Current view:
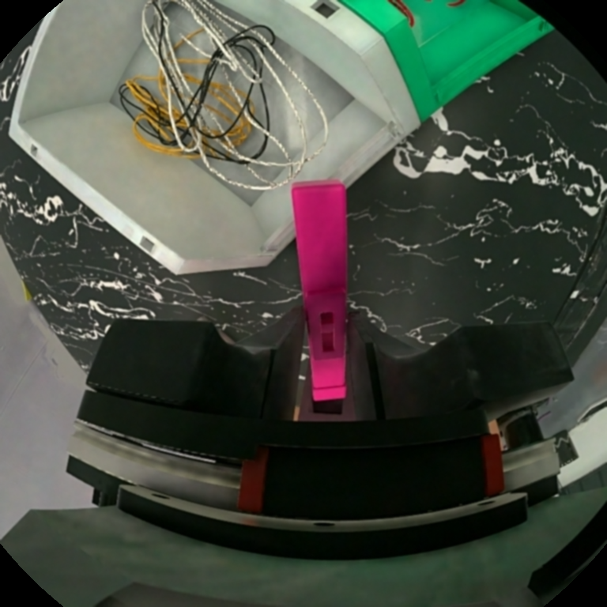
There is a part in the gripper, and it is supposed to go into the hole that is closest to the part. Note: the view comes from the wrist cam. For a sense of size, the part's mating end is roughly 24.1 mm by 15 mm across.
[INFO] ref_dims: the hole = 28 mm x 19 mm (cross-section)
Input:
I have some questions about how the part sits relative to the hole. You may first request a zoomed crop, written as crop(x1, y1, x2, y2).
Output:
crop(270, 310, 420, 460)
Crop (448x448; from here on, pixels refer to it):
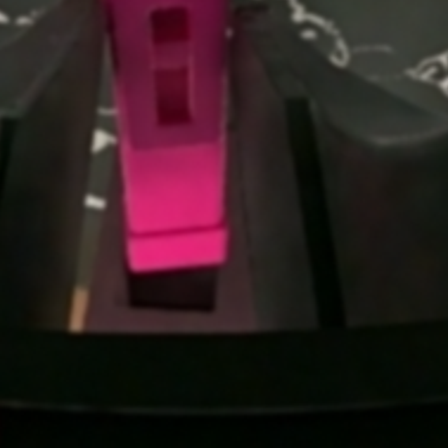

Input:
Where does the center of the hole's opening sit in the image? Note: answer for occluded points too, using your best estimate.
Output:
[167, 280]

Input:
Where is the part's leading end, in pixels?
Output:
[175, 244]

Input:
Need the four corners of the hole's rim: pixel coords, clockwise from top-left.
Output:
[121, 248], [219, 254], [215, 313], [112, 306]

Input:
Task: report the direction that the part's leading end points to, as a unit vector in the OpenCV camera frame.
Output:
[0.09, 0.77, 0.63]

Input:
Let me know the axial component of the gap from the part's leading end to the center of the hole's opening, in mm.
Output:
19.4 mm

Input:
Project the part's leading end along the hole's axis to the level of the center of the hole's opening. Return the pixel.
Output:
[177, 279]

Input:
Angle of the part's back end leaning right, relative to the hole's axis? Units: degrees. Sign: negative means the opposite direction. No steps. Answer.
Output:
1

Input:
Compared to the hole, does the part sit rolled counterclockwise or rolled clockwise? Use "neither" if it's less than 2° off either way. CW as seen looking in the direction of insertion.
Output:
Counterclockwise

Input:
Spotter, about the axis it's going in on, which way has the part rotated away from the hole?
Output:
Counterclockwise

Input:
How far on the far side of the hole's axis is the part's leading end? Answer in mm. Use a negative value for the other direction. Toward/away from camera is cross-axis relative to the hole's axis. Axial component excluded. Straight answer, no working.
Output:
0.0
